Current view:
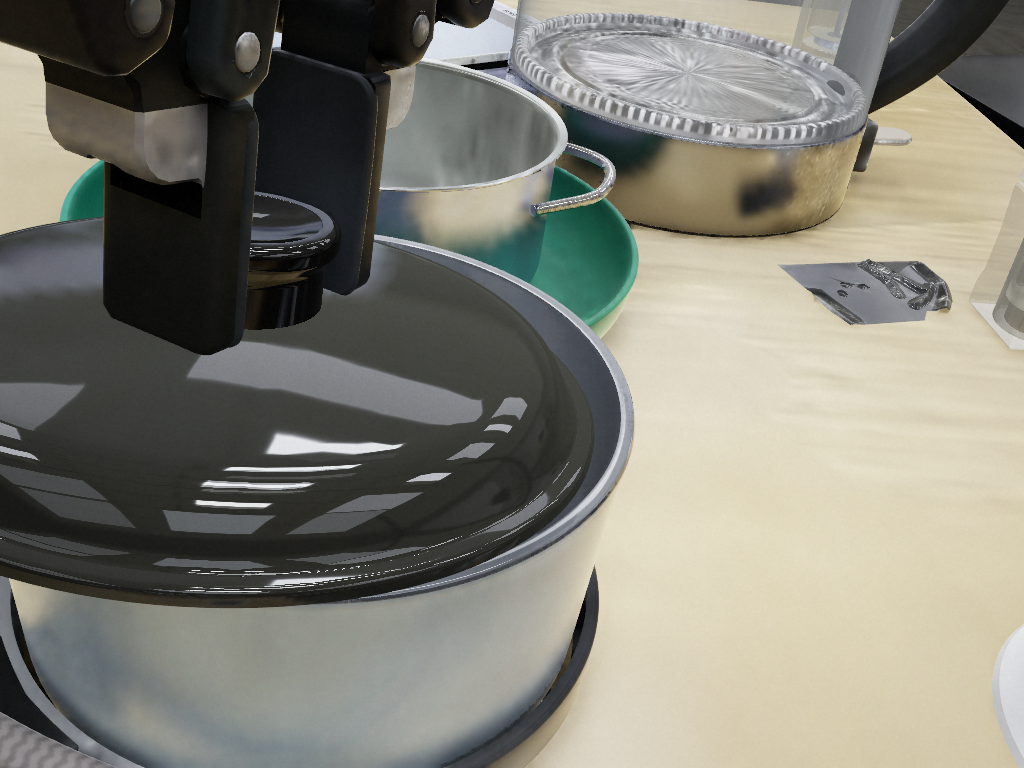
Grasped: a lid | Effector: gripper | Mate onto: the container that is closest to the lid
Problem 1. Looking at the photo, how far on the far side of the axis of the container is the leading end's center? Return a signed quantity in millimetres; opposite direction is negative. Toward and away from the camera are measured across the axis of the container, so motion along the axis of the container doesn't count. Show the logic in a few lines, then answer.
Leading end at [236, 378], container at [319, 369]
Gap along the axis ≈ 12.1 mm
Pushed straight on, it lands at [236, 436]
Its miss has a component of 67.3 px towards the camera
Scale that way ≈ 3.12 px/mm
Offset = 67.3 / 3.12 = 21.6 mm
Final answer: -21.6
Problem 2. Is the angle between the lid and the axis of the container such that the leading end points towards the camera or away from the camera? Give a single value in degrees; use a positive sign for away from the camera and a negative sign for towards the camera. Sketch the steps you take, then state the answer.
Leading end at [236, 378]
10 mm back along its center line: [239, 324]
If it were straight, that would be at [235, 327]
The difference has a component of 3.8 px away from the camera
At about 3.17 px/mm, that's 3.8 / 3.17 = 1.2 mm
Its top leans asin(1.2 / 10) = 7° that way, so its leading end points towards the camera
Final answer: -7
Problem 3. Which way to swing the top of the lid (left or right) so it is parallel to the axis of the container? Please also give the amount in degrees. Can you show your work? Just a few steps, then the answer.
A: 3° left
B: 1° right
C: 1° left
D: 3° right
Leading end at [236, 378]
10 mm back along its center line: [239, 324]
If it were straight, that would be at [235, 327]
The difference has a component of 4.0 px right
At about 6.31 px/mm, that's 4.0 / 6.31 = 0.6 mm
Its top leans asin(0.6 / 10) = 3° that way, so its leading end points left
Final answer: A
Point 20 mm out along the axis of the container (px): [322, 278]
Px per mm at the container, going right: 5.3
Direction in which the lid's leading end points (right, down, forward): [-0.16, 0.89, 0.43]
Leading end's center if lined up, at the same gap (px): [320, 315]
